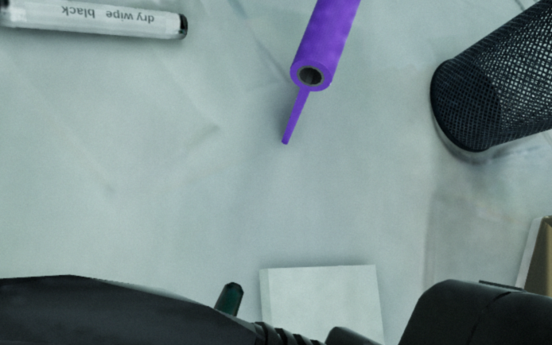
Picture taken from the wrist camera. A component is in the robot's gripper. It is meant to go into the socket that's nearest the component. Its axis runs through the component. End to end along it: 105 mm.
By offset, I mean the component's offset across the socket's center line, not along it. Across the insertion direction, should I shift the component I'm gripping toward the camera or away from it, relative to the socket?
I should shift it away from the camera.

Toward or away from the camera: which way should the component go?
Away from the camera

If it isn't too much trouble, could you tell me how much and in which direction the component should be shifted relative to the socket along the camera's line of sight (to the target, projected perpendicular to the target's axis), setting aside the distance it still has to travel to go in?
6.1 mm away from the camera

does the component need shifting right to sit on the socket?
no

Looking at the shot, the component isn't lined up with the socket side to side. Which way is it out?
Right
